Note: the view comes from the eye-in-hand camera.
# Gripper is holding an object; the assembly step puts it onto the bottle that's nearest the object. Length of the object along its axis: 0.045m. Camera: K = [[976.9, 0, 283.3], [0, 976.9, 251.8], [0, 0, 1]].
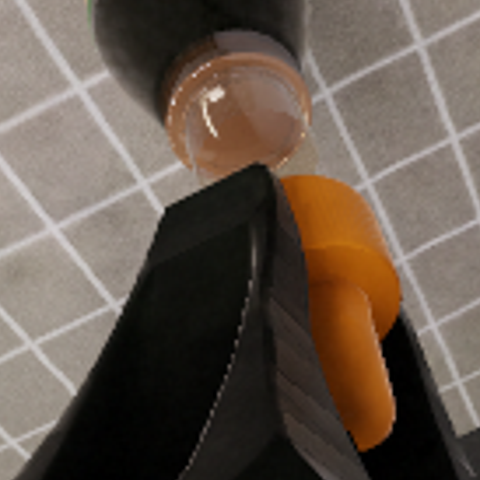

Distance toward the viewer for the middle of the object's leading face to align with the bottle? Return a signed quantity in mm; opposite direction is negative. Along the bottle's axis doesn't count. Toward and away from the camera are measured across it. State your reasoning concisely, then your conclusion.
Leading end at (290, 246), bottle at (243, 127)
Gap along the axis ≈ 43.4 mm
Pushed straight on, it lands at (242, 120)
Its miss has a component of 7.4 px toward the viewer
Scale that way ≈ 4.01 px/mm
Offset = 7.4 / 4.01 = 1.8 mm
Answer: -1.8
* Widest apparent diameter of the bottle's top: 123 px
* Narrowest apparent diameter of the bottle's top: 103 px
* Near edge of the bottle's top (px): (223, 76)
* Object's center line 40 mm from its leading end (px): (356, 414)
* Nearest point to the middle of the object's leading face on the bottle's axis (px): (291, 254)
